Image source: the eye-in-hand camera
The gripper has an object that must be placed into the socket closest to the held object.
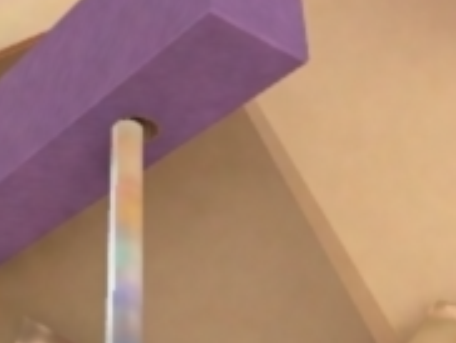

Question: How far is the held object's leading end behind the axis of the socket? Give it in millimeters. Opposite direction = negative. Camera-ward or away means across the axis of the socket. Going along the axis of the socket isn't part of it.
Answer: -2.8

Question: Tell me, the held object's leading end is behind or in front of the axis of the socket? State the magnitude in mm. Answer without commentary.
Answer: 2.8 mm in front

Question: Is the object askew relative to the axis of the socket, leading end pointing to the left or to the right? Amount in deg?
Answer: 1° left

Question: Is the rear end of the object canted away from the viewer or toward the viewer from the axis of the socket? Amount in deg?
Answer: 8° toward

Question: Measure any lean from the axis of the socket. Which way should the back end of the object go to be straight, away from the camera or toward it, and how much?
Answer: Away from the camera, 8 degrees.
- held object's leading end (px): x=127, y=124
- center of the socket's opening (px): x=136, y=129
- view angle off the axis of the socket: 56°
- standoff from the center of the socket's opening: 0.6 mm
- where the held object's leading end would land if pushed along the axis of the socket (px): x=127, y=122
